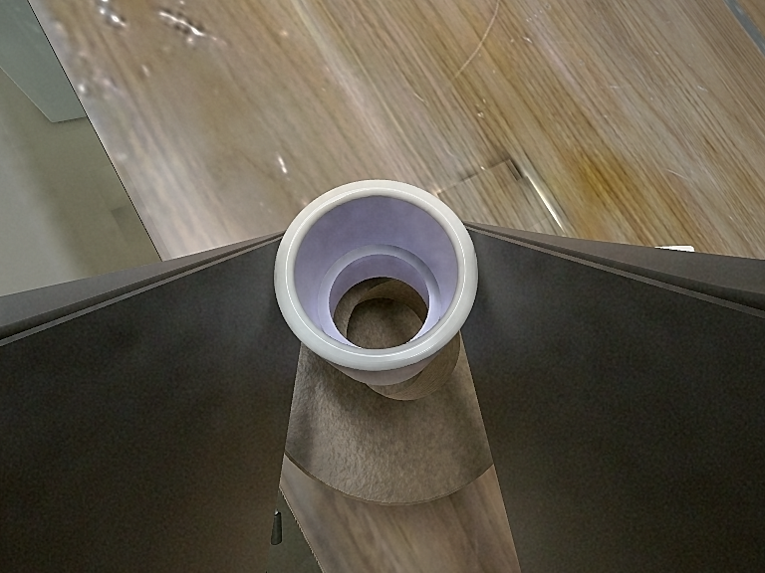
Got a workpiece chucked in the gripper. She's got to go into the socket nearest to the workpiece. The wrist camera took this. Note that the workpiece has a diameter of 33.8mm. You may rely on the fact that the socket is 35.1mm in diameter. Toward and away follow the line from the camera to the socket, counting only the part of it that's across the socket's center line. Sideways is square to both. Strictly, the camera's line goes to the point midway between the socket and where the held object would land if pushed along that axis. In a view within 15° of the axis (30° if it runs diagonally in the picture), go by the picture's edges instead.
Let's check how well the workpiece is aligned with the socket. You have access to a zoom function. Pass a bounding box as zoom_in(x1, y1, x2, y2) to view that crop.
zoom_in(180, 200, 520, 540)
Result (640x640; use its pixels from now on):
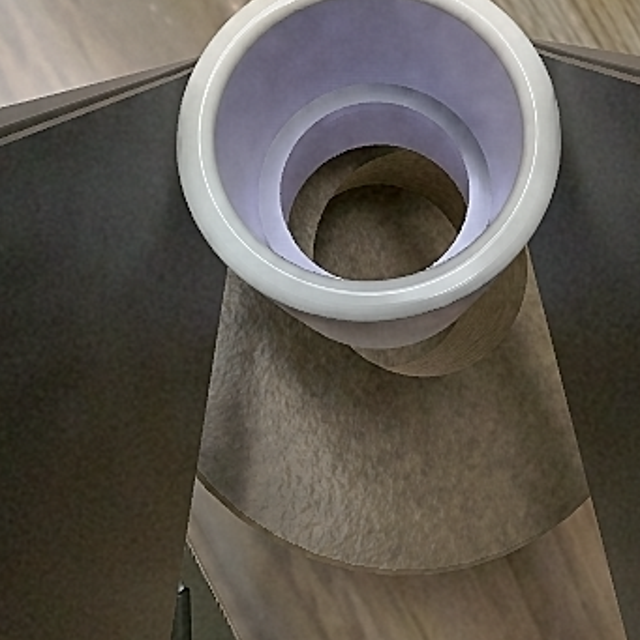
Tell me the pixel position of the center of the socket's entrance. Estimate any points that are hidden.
(424,259)
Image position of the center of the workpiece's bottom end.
(379,232)
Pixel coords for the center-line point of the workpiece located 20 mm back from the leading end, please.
(375,196)
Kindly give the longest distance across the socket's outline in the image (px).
227 px
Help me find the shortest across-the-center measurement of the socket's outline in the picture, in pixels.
212 px
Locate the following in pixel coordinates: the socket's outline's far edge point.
(516,218)
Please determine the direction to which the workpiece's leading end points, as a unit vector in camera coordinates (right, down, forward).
[0.02, 0.31, 0.95]
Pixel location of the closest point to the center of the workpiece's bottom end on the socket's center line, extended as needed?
(433,256)
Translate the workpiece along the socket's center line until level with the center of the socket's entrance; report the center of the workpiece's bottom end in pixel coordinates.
(371,236)
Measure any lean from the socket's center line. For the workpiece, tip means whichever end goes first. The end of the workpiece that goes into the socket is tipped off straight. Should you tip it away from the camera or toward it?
toward
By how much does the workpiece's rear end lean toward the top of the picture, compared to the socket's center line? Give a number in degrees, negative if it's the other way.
10
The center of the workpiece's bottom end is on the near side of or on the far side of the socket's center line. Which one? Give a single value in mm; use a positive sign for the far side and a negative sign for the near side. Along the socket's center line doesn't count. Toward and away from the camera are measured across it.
-6
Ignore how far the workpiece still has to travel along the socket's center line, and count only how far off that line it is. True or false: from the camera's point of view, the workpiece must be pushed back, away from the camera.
True
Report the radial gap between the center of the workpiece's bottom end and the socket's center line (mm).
9 mm
